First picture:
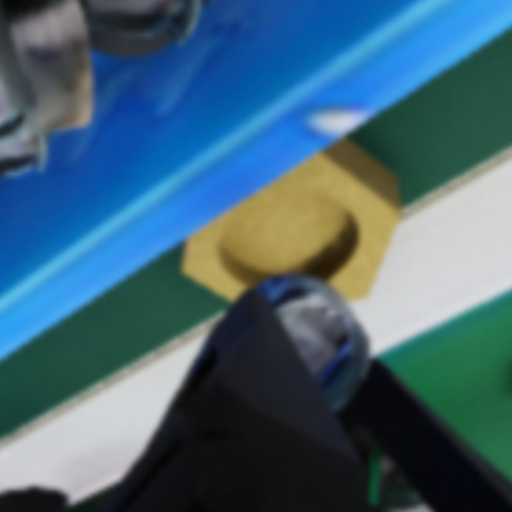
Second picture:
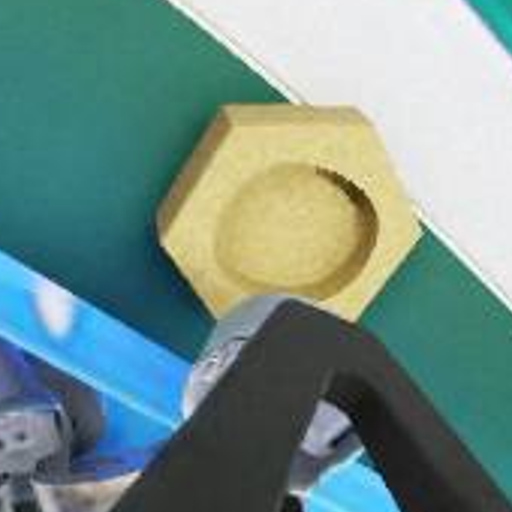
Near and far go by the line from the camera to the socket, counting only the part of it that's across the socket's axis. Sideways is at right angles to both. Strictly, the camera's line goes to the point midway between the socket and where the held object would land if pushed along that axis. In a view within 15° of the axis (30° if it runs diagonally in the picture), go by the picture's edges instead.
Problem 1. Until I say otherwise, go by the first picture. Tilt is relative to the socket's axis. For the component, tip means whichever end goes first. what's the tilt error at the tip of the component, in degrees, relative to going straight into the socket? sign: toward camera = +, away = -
-21°

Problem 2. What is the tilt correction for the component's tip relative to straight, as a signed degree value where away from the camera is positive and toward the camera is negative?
-21°

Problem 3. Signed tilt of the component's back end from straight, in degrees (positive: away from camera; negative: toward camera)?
-21°

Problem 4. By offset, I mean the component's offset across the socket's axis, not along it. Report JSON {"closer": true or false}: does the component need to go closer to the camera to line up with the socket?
{"closer": false}

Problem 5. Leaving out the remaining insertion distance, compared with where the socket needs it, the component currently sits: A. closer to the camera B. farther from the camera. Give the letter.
A

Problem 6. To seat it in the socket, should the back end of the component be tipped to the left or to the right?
left
